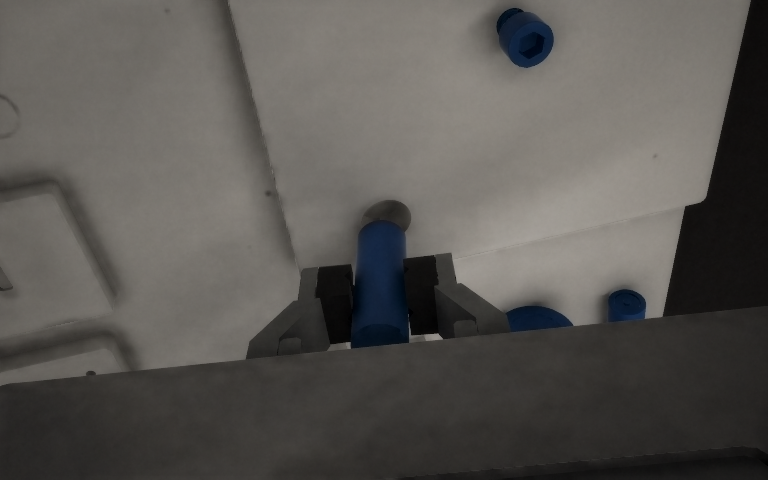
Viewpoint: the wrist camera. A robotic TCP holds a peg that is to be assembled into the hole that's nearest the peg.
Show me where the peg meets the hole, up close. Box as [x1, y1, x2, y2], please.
[290, 120, 540, 370]
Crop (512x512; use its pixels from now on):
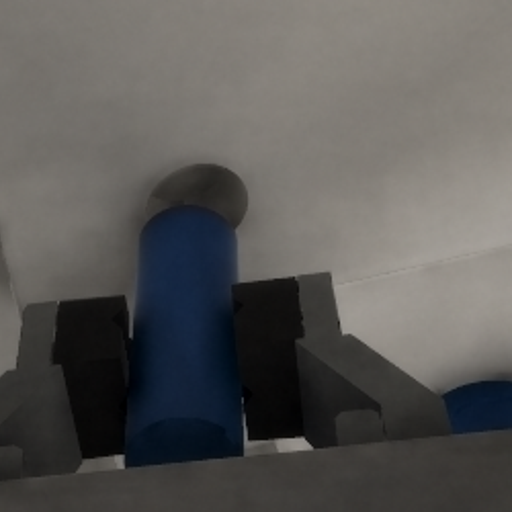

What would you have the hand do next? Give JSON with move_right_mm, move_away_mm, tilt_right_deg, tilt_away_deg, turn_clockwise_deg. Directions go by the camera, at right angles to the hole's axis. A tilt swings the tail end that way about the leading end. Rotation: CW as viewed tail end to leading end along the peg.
{"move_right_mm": 3.4, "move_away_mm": -3.7, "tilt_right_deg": 11, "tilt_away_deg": 6, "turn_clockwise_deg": 0}
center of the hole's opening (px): [197, 207]
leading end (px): [188, 244]
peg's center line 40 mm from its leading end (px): [185, 411]
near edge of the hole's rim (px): [183, 168]
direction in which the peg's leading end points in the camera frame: [0.01, -0.58, 0.82]
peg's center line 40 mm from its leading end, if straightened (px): [247, 416]
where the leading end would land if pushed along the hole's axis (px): [183, 231]
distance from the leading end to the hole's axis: 5.0 mm
